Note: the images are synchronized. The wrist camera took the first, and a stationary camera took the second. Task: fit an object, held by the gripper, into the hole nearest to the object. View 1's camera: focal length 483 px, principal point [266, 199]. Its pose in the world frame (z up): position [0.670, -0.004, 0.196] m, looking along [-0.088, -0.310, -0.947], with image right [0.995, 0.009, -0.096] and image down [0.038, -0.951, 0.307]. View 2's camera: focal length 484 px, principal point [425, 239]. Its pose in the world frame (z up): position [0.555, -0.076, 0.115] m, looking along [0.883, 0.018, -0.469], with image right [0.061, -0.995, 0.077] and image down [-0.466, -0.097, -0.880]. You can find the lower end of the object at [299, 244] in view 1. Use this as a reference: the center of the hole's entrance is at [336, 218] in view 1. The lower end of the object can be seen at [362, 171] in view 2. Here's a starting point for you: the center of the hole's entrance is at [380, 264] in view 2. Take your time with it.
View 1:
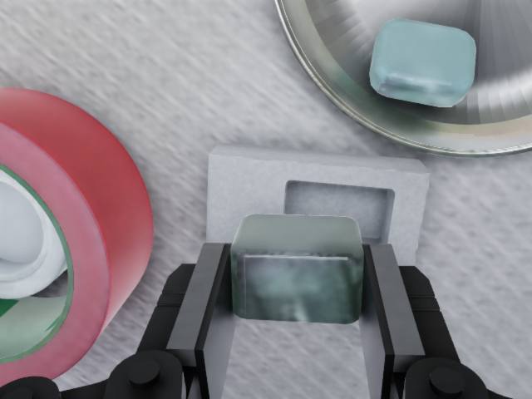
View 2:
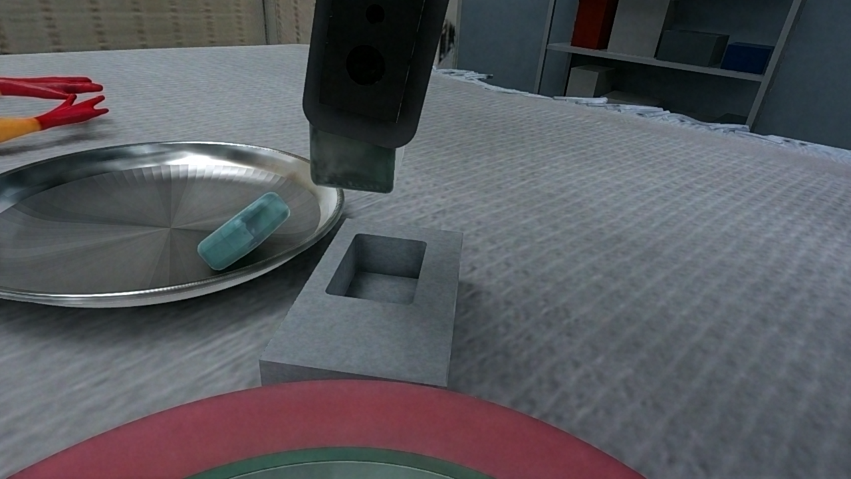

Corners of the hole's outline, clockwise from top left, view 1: [285, 179], [396, 189], [385, 255], [280, 245]
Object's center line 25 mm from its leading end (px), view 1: [295, 289]
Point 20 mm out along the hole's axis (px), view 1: [339, 240]
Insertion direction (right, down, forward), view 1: [0.10, -0.31, 0.95]
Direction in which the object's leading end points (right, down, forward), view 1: [0.10, -0.32, 0.94]
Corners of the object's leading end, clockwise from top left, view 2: [337, 149], [404, 156], [392, 198], [309, 189]
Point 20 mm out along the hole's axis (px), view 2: [383, 204]
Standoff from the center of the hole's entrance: 34 mm
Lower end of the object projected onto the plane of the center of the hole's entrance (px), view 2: [360, 285]
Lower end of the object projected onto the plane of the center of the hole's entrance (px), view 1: [302, 205]

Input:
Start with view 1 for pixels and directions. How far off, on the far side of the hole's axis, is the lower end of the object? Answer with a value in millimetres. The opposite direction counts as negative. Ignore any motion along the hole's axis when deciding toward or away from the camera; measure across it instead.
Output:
-5

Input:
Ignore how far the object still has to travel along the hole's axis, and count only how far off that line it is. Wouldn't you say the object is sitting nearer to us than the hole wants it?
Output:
Yes

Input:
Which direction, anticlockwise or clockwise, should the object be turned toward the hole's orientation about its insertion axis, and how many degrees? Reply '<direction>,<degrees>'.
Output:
clockwise,4

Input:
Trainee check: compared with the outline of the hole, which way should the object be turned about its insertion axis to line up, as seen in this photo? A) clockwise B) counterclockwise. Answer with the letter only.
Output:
A

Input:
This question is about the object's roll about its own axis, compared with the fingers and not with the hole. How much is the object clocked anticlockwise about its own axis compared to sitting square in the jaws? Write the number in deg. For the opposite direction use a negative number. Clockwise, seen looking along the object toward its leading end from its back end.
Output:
-1

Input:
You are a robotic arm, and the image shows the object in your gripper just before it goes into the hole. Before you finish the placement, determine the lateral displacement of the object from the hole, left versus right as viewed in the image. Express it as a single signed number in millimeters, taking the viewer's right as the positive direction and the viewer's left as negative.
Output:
-12 mm

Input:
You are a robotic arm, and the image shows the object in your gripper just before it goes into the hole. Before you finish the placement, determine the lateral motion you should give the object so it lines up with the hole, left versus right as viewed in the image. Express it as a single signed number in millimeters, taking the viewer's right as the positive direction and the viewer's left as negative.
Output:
+12 mm

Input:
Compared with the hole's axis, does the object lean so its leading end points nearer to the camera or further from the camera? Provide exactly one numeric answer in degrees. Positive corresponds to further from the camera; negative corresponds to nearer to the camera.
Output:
-1
